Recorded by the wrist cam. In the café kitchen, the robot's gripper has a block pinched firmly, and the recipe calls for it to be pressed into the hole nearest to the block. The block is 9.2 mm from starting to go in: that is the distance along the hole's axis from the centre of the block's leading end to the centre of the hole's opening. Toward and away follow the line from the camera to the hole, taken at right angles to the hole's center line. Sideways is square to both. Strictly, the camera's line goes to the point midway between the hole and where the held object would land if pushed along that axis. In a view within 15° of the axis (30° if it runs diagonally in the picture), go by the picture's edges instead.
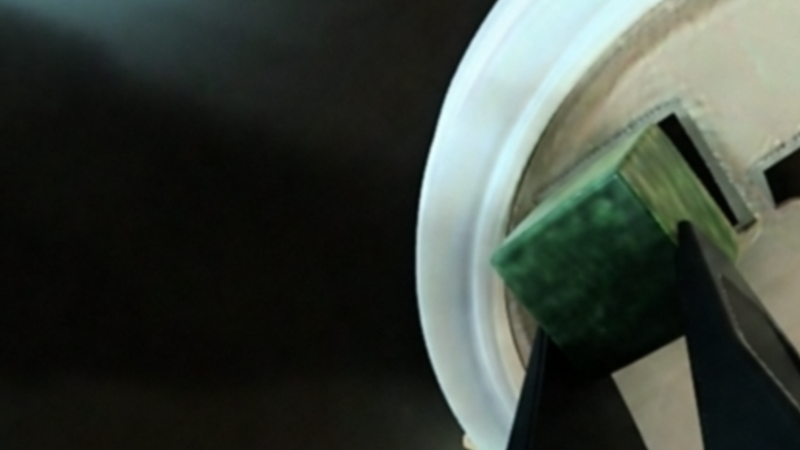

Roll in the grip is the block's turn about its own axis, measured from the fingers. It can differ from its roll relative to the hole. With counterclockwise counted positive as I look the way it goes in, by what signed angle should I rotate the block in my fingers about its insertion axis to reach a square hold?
2°
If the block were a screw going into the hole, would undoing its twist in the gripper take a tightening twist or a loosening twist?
It would take a loosening twist of 2 degrees.
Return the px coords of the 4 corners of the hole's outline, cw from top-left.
(528, 201), (675, 94), (757, 222), (622, 313)
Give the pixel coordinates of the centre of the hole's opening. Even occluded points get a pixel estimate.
(647, 212)
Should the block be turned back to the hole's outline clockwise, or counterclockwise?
clockwise
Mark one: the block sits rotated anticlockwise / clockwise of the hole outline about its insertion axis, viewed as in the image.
anticlockwise
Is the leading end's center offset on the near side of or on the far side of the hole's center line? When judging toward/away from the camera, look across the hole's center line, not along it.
near side
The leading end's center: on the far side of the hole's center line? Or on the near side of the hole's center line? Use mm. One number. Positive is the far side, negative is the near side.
-3.1
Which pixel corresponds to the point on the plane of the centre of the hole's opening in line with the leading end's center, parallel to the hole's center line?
(633, 203)
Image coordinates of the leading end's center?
(640, 220)
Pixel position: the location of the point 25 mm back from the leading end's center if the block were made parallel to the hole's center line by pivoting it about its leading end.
(665, 276)
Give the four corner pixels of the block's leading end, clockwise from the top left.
(541, 200), (655, 116), (744, 240), (627, 308)
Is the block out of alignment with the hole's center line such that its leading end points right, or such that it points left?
right
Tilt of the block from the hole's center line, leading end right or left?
right
